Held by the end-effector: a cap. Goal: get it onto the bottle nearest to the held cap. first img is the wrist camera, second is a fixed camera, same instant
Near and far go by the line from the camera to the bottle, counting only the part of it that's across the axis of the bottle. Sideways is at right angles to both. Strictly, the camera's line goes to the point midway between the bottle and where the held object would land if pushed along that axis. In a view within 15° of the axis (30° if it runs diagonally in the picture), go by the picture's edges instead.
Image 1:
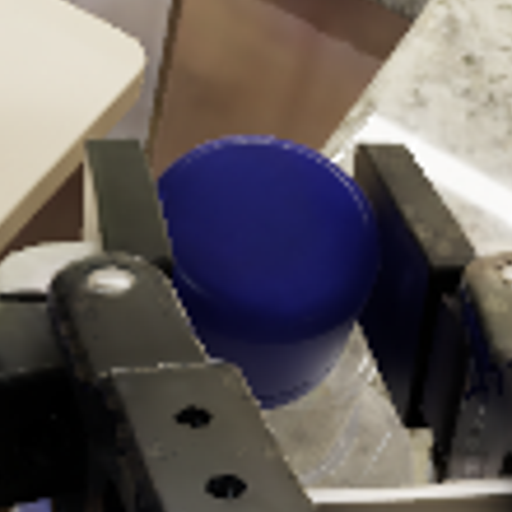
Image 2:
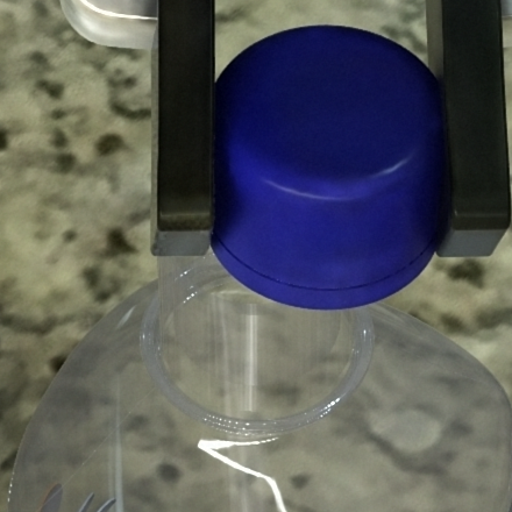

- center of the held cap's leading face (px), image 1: (238, 313)
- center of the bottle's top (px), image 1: (294, 330)
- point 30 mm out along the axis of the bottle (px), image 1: (345, 198)
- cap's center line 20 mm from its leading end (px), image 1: (263, 231)
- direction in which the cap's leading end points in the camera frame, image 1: [-0.03, 0.64, 0.77]
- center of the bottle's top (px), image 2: (256, 236)
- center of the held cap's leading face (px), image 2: (322, 220)
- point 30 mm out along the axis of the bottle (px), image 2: (256, 81)
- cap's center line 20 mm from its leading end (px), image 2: (328, 113)
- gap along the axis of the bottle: 3.4 mm
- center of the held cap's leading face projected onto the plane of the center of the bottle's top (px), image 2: (322, 237)
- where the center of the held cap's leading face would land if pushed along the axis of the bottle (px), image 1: (234, 326)
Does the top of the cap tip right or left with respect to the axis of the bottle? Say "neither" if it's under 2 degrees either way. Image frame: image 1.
neither
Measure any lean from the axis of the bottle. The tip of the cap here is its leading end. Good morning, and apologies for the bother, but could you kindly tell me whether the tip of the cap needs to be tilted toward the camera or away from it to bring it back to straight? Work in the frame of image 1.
Toward
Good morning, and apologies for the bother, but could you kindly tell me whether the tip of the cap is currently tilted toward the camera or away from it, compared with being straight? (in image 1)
Away
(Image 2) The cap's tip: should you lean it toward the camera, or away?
away
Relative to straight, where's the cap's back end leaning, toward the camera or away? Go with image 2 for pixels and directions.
It's leaning away from the camera.
